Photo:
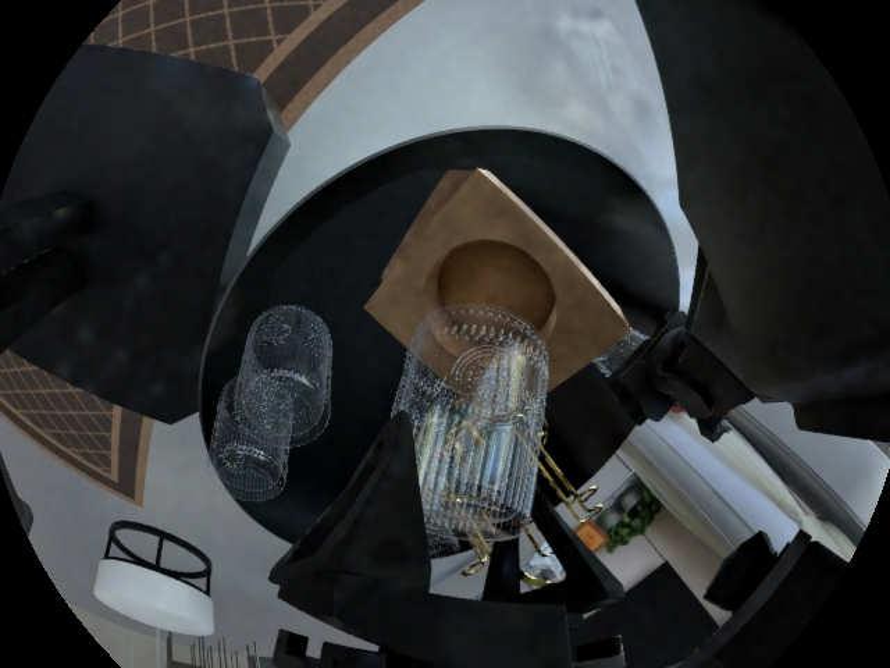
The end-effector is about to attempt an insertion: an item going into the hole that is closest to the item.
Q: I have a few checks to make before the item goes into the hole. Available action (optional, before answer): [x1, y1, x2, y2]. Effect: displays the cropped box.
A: [230, 160, 640, 570]
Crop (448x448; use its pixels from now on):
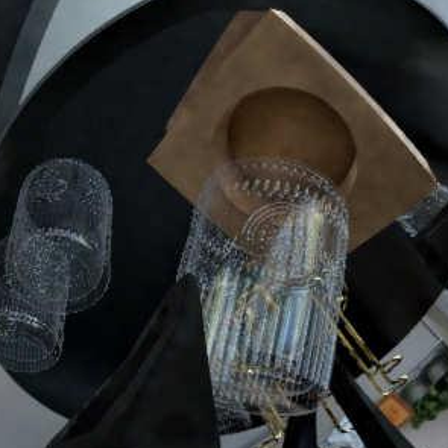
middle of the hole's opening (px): (281, 161)
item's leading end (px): (273, 213)
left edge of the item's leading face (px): (201, 191)
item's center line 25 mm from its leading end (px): (266, 251)
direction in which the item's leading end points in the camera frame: [0.21, -0.69, 0.70]
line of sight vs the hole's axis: 24°
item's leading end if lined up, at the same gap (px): (276, 172)
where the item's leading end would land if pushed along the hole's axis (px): (278, 201)

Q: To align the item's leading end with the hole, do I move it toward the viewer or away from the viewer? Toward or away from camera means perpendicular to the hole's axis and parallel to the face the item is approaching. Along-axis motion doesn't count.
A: toward

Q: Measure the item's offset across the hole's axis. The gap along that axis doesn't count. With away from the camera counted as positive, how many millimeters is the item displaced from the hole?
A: 23.0 mm

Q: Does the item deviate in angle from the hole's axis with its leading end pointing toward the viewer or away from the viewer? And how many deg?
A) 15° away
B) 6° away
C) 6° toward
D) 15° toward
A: D

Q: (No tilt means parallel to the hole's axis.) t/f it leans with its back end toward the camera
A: false
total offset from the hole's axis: 24.0 mm
